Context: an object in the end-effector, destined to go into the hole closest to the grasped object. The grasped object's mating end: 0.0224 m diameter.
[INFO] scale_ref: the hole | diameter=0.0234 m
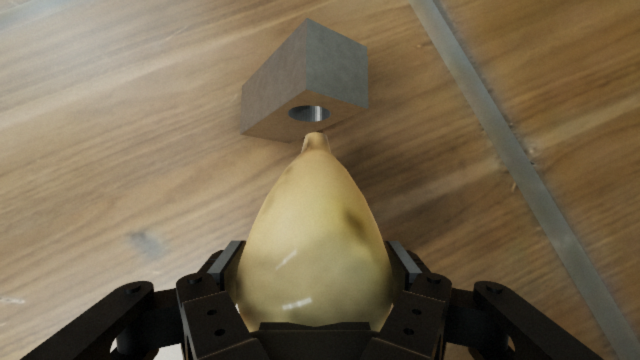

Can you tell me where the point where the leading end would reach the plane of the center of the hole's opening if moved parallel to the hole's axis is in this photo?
(316, 114)
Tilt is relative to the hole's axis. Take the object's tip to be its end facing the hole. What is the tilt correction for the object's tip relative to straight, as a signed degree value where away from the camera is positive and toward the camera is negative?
-9°
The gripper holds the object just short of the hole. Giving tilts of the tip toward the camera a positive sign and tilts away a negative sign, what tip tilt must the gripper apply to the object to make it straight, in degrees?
+9°
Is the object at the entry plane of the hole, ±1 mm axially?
no
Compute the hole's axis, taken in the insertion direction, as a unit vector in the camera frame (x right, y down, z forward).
[0.01, -0.99, 0.15]
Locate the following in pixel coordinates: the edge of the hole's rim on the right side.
(330, 114)
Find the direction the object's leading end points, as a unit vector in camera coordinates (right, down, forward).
[0.00, -0.95, 0.31]
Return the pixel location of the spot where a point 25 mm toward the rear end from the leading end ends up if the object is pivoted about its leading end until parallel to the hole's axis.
(315, 181)
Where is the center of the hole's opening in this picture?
(309, 114)
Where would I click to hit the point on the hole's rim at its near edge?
(309, 105)
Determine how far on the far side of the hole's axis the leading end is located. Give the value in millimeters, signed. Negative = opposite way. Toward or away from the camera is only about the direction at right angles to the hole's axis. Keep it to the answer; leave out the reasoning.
0
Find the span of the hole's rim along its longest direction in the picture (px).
43
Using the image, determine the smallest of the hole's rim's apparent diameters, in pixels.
16
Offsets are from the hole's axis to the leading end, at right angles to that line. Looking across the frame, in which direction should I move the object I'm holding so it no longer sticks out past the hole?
To the left.
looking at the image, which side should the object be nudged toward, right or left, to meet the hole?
left
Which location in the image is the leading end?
(316, 135)
